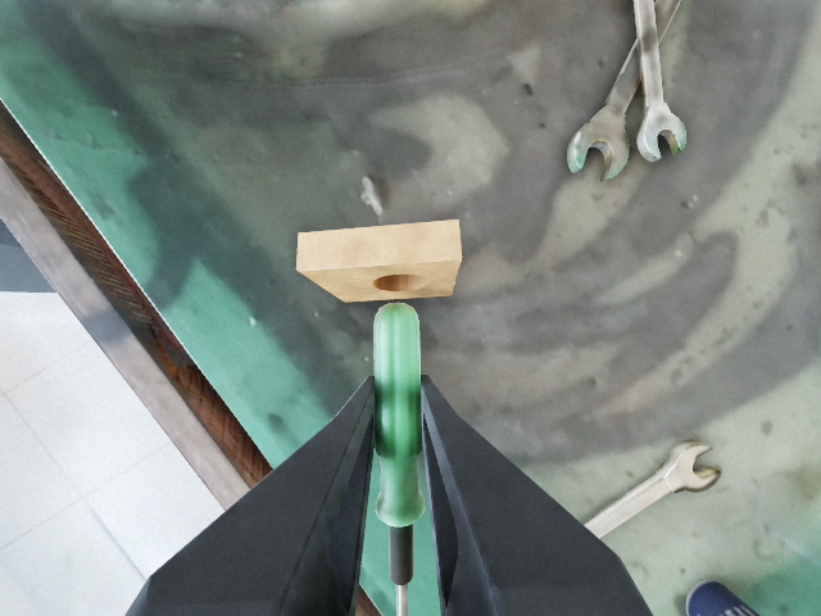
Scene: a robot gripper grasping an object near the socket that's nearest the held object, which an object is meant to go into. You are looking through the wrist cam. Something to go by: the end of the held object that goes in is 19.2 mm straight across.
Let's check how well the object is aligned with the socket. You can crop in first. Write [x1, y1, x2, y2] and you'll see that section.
[290, 210, 560, 480]
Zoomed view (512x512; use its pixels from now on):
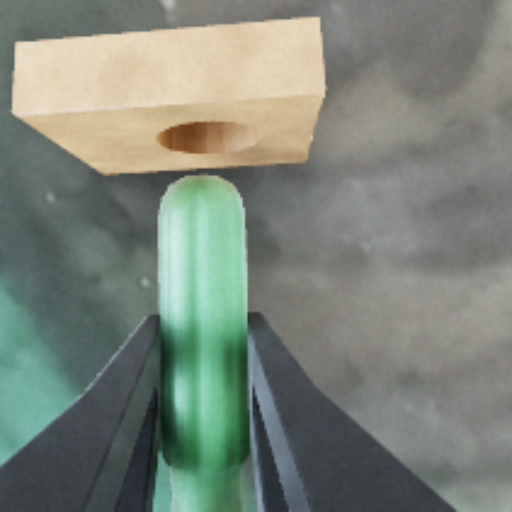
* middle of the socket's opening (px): [209, 139]
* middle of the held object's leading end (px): [201, 175]
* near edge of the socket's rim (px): [209, 120]
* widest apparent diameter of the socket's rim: 105 px
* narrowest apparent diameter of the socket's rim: 33 px
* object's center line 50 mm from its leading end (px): [205, 405]
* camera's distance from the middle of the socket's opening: 10.7 cm
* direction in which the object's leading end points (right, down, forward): [-0.03, -0.99, 0.11]
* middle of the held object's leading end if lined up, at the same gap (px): [210, 172]
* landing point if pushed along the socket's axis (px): [200, 143]
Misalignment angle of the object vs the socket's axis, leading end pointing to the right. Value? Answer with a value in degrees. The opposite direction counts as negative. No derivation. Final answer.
+1
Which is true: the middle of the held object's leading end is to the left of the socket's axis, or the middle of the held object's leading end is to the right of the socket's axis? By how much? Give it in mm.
left, 2.0 mm
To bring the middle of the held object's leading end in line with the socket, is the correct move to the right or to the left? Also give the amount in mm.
right, 2.0 mm
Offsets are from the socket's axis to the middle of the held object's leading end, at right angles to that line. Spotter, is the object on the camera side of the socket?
No
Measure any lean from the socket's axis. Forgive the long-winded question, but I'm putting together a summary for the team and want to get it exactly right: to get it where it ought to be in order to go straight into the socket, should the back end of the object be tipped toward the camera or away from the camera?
Toward
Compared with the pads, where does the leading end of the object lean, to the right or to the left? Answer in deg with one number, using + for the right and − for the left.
-1
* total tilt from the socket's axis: 6°
